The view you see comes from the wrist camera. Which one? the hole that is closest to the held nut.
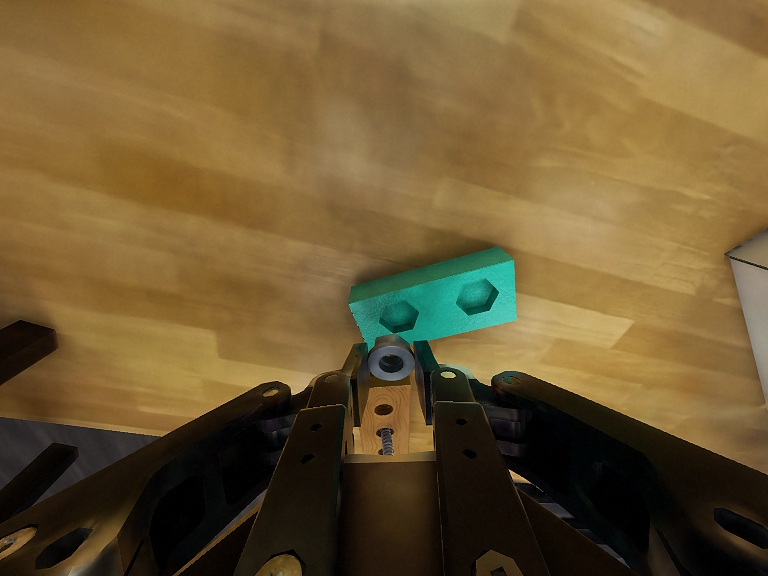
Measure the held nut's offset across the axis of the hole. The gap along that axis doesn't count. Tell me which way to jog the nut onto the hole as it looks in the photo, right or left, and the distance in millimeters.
Right, 5.8 millimeters

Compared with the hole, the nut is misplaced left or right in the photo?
Left

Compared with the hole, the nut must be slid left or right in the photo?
Right

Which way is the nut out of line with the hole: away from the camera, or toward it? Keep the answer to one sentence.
It is out of line away from the camera.

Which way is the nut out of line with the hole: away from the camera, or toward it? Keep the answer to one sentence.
It is out of line away from the camera.

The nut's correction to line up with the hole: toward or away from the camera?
Toward
